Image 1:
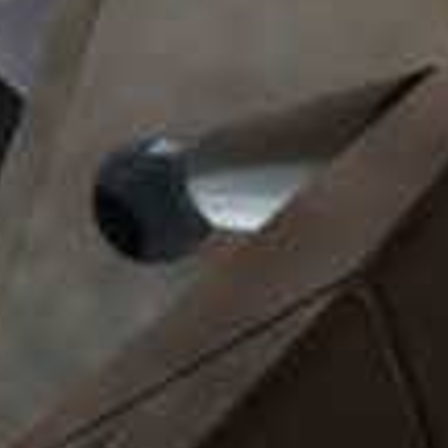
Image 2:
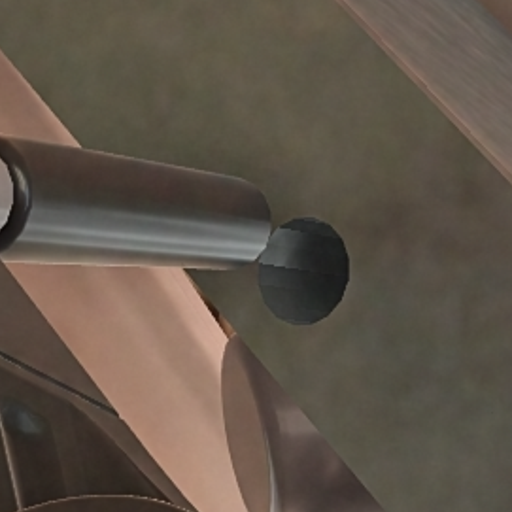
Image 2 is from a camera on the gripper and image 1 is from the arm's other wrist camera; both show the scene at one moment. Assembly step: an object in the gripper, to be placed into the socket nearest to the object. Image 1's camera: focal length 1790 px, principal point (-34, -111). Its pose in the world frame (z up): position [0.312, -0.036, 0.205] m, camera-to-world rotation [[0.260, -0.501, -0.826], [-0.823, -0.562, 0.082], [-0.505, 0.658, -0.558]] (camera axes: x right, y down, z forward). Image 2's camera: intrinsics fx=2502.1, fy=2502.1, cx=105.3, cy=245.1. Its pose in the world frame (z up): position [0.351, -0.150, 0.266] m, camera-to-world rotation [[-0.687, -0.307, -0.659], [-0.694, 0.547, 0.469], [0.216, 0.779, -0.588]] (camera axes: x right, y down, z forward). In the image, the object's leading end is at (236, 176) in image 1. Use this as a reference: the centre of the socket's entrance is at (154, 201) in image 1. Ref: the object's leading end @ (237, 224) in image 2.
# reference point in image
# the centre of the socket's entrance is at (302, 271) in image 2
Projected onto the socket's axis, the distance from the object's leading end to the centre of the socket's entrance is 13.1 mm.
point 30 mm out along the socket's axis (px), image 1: (253, 135)
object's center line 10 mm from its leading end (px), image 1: (274, 172)
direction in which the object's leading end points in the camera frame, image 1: [-0.12, 0.18, 0.98]
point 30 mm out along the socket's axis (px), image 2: (110, 240)
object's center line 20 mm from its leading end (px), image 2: (127, 212)
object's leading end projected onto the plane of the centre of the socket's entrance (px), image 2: (316, 238)
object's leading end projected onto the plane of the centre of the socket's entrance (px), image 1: (194, 201)
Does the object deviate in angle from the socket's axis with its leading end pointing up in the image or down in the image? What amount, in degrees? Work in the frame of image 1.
7.7 degrees up
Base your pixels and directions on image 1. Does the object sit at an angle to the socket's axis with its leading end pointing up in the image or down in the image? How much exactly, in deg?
7.7 degrees up
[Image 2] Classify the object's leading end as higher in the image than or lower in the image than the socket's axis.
higher
